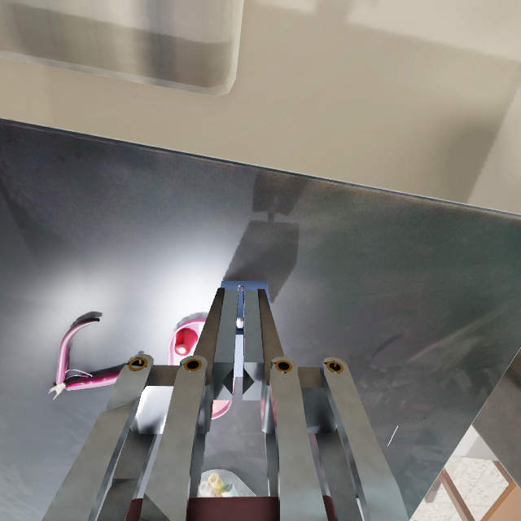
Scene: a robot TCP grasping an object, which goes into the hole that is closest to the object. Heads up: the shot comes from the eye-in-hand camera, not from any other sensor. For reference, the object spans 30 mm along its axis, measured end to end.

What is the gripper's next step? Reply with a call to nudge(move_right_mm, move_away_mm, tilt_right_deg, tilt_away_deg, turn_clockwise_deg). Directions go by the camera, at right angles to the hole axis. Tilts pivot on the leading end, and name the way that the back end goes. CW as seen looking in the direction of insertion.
nudge(0.3, 1.6, 0, -2, 0)
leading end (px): (240, 327)
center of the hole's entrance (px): (240, 329)
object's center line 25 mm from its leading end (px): (240, 291)
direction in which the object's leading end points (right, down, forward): [-0.04, 0.94, 0.35]
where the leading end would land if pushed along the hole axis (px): (240, 331)
